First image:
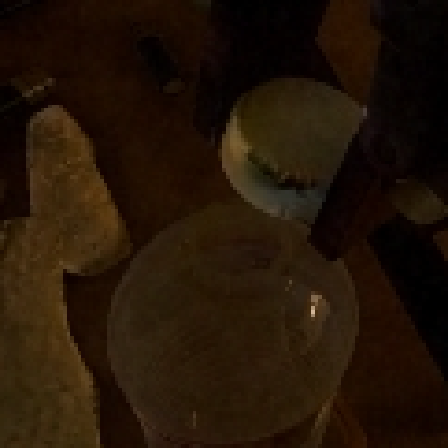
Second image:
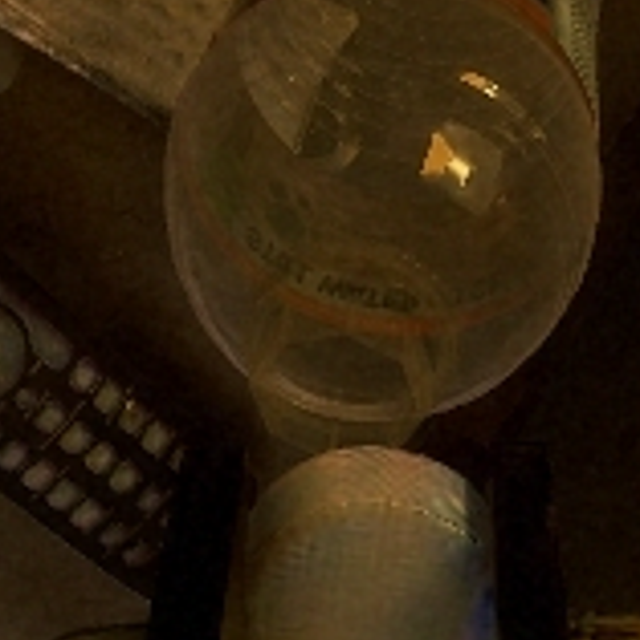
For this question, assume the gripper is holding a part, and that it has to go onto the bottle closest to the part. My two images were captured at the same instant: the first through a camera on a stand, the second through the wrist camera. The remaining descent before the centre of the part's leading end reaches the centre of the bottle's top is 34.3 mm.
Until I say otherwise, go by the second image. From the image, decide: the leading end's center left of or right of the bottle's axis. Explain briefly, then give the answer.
Leading end at (372, 553), bottle at (338, 397)
Gap along the axis ≈ 34.3 mm
Pushed straight on, it lands at (406, 362)
Its miss has a component of 59.9 px right
Scale that way ≈ 7.79 px/mm
Offset = 59.9 / 7.79 = 7.7 mm
Answer: right
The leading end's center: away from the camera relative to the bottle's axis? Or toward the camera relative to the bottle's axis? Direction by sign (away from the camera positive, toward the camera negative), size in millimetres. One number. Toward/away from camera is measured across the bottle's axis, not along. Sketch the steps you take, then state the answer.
The second image: leading end at (372, 553), bottle at (338, 397)
The first image: leading end at (298, 162), bottle at (240, 237)
Let g be the gap along the axis, d the offset away from the second image's camera, and s the offset to the right in the second image
s ≈ 7.7 mm
In the second image it looks 16.3 mm out along the axis: 0.66 g + 0.75 d - 0.02 s = 16.3
In the first image it looks 15.0 mm out along the axis: 0.51 g - 0.41 d - 0.76 s = 15.0
Solving: g = 34.3 mm, d = -8.2 mm
Answer: -8.2
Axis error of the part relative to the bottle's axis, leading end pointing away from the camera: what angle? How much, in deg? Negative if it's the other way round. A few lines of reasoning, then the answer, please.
If it were straight, the part would be seen about 46° from end-on
It's seen about 37° from end-on
Its tail end leans 46 - 37 = 9° toward the camera, so its leading end points away from the camera
Answer: 9
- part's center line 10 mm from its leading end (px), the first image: (311, 132)
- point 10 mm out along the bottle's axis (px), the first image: (240, 214)
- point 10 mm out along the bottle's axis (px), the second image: (326, 448)
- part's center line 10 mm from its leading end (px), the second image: (370, 609)
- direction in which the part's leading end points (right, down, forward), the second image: [-0.01, -0.59, 0.81]
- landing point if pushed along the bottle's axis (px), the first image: (289, 246)
